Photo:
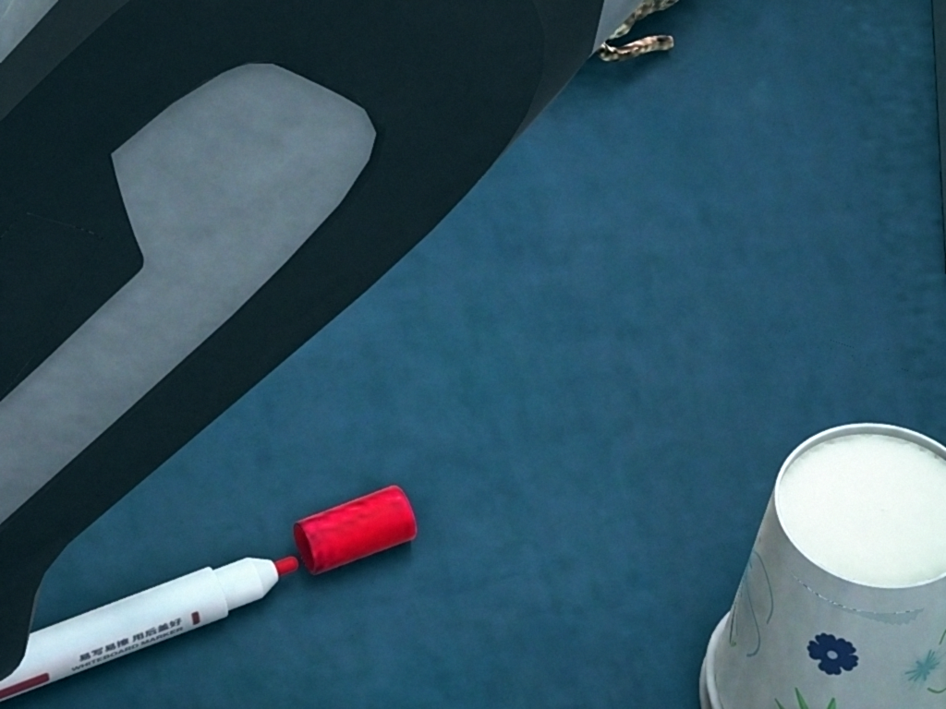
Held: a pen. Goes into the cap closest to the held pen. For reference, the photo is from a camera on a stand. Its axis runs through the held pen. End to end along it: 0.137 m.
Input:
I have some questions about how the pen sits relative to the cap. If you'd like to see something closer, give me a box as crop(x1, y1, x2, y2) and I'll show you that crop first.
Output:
crop(180, 460, 350, 630)
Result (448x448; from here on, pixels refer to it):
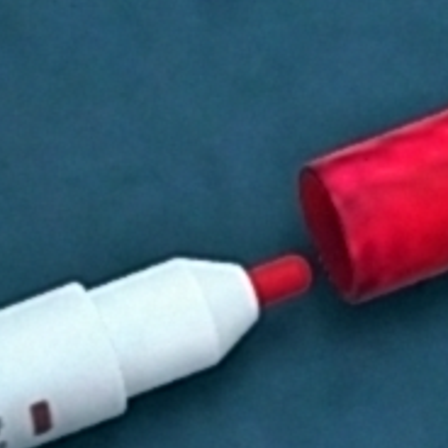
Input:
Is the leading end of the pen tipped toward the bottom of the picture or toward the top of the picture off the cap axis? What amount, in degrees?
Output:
0°
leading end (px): (308, 269)
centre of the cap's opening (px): (327, 235)
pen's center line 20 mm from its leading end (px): (134, 334)
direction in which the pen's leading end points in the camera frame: [0.89, -0.32, 0.32]
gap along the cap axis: 3.1 mm
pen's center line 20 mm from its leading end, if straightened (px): (133, 334)
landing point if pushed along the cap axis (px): (335, 258)
